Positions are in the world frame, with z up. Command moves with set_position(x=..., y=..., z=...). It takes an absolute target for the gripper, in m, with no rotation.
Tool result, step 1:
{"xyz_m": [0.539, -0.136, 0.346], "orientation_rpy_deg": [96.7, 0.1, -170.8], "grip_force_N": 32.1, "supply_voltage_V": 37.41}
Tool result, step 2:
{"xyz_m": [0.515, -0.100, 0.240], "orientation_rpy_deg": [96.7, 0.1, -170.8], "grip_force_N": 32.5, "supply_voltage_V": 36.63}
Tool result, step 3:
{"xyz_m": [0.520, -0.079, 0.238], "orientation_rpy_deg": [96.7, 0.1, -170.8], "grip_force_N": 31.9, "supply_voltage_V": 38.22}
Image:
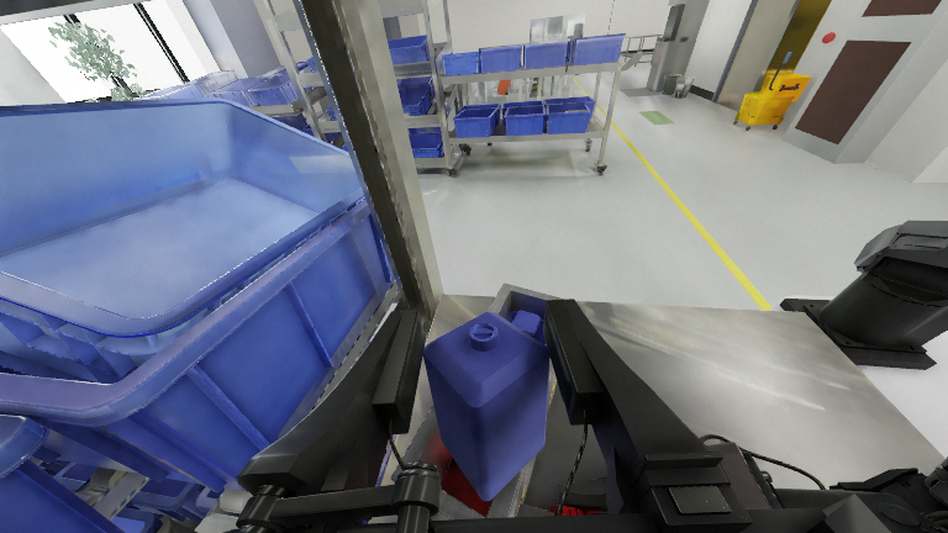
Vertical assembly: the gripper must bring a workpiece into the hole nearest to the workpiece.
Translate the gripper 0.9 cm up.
set_position(x=0.520, y=-0.079, z=0.247)
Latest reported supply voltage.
38.22 V
